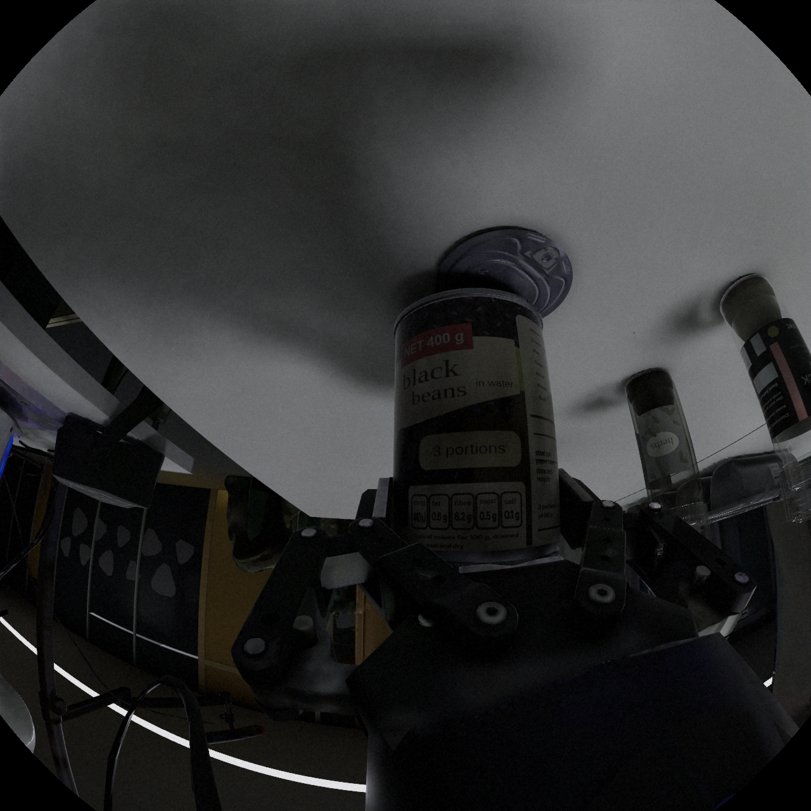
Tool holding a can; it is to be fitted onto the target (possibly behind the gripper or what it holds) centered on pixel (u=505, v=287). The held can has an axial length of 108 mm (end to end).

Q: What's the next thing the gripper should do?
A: Tilt the can's back end 3 degrees right and 10 degrees closer to the camera, pivoting on its leading end. Shift the can 21.5 mm right and 16.7 mm closer to the camera. Then guide it straight on.
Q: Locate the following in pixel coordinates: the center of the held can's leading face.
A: (468, 330)
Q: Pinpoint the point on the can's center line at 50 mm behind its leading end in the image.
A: (474, 428)
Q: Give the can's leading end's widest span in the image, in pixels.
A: 148 px
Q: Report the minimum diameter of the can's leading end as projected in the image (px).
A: 73 px
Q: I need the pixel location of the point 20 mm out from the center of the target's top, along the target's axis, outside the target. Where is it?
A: (512, 319)
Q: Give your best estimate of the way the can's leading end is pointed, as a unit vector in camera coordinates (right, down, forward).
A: [0.01, -0.96, 0.29]
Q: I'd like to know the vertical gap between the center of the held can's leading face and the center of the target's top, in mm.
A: 9.4 mm
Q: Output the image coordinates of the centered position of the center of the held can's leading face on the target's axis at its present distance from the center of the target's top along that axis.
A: (508, 302)
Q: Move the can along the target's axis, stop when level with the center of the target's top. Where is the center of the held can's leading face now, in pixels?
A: (466, 316)
